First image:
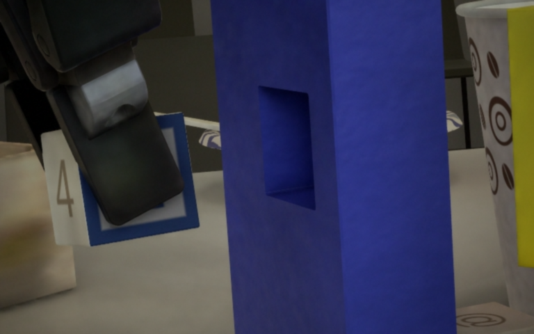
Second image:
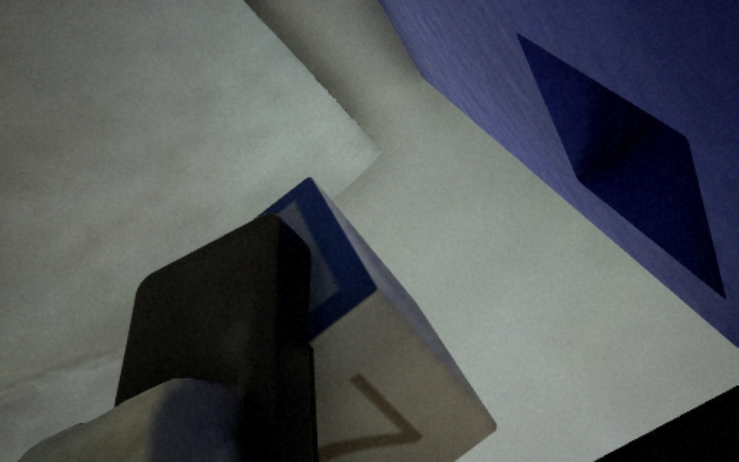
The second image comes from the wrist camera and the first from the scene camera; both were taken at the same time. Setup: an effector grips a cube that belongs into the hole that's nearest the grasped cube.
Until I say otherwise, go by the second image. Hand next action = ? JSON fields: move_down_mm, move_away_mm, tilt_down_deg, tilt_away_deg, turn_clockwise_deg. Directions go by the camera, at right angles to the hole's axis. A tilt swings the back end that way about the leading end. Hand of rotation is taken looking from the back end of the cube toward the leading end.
{"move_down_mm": 3.5, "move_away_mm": -0.4, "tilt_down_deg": 0, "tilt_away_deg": -1, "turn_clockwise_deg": 9}

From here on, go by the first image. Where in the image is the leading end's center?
(171, 171)

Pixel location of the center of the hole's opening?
(286, 146)

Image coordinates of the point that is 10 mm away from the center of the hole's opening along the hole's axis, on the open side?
(252, 150)

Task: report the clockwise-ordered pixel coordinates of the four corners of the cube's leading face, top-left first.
(143, 119), (184, 111), (201, 227), (159, 227)

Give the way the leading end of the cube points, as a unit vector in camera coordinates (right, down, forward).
[0.89, -0.14, 0.42]

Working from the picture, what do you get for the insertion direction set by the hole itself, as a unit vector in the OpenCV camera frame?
[0.90, -0.13, 0.41]

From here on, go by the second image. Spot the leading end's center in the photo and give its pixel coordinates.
(401, 295)

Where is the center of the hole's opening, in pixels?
(619, 164)

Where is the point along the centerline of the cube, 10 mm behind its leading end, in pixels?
(341, 341)

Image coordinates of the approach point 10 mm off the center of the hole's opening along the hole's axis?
(558, 210)

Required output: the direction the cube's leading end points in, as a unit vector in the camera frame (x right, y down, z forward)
[0.79, -0.61, -0.04]

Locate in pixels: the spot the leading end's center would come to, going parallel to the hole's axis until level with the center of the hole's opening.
(601, 143)

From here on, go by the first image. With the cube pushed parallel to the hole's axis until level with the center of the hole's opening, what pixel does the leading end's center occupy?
(283, 155)
